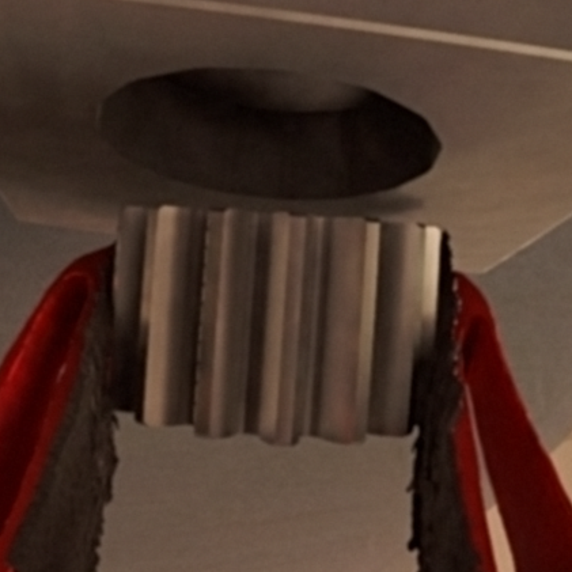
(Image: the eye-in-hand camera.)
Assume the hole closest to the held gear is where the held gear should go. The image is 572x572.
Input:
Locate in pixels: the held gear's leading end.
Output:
[278, 221]
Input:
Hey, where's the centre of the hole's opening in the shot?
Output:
[266, 146]
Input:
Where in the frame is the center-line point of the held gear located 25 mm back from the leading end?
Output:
[266, 407]
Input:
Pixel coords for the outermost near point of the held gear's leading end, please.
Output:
[283, 211]
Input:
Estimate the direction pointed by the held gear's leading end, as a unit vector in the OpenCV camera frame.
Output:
[0.07, -0.98, 0.21]
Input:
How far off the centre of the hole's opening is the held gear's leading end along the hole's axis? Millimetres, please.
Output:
9.3 mm
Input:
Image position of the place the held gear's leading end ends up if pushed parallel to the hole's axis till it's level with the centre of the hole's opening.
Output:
[284, 155]
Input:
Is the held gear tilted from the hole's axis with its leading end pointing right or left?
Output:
Left
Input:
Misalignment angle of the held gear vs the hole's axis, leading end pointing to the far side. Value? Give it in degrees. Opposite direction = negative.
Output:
-13.1
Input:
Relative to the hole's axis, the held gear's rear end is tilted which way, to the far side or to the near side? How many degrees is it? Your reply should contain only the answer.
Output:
Far side, 13.1 deg
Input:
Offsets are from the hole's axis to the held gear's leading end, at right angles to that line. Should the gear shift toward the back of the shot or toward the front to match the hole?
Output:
Toward the front
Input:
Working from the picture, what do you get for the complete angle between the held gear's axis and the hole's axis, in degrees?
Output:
13.2 deg
